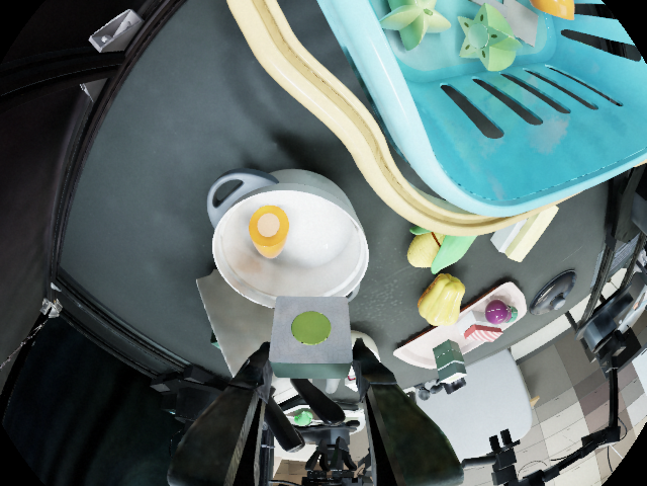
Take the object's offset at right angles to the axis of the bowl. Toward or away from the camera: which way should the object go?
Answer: Away from the camera
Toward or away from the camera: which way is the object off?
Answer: Toward the camera
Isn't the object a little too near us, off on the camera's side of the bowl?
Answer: Yes
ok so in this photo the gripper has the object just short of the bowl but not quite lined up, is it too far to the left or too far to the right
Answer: too far to the right
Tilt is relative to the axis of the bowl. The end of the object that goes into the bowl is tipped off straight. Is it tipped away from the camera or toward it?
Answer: toward
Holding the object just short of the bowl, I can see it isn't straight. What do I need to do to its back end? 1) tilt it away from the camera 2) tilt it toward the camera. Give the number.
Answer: 2
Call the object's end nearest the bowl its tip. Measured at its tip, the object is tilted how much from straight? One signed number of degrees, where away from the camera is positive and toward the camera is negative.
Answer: -2°
